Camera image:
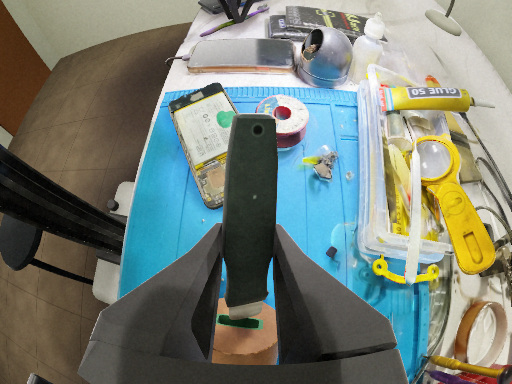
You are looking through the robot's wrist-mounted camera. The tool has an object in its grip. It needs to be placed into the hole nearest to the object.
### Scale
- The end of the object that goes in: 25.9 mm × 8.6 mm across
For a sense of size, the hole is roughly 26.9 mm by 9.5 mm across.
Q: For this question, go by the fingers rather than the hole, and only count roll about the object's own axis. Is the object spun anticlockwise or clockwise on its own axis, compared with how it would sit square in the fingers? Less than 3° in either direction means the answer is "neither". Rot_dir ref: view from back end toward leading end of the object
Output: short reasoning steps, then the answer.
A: Across its leading end, its midline runs from [231, 320] to [259, 314]
Square in the fingers, that would run from [230, 317] to [260, 318]
So it's rolled about 19° anticlockwise
Answer: Anticlockwise
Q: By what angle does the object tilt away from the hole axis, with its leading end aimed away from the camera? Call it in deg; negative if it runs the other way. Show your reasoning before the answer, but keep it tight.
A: Leading end at [245, 317]
50 mm back along its center line: [248, 258]
If it were straight, that would be at [249, 248]
The difference has a component of 8.0 px nearer to the camera
At about 0.84 px/mm, that's 8.0 / 0.84 = 9.5 mm
Its back end leans asin(9.5 / 50) = 11° that way, so its leading end points further from the camera
Answer: 11
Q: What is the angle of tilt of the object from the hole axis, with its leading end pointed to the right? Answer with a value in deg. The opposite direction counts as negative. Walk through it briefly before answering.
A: Leading end at [245, 317]
50 mm back along its center line: [248, 258]
If it were straight, that would be at [249, 248]
The difference has a component of 1.0 px to the left
At about 1.9 px/mm, that's 1.0 / 1.9 = 0.5 mm
Its back end leans asin(0.5 / 50) = 1° that way, so its leading end points to the right
Answer: 1
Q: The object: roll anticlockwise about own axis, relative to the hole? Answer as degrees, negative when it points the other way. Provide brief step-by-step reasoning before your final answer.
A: Across its leading end, its midline runs from [231, 320] to [259, 314]
Matched to the hole, that would run from [231, 315] to [260, 319]
So it's rolled about 26° anticlockwise
Answer: 26
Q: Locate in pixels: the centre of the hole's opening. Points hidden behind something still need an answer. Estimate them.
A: [238, 321]
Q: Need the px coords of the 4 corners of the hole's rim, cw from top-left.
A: [219, 314], [259, 319], [258, 329], [216, 323]
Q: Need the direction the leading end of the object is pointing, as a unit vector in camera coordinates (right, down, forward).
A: [-0.05, 0.92, 0.38]
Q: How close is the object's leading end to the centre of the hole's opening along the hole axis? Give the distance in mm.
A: 5.1 mm
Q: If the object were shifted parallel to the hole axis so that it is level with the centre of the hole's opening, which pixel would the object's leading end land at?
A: [245, 323]
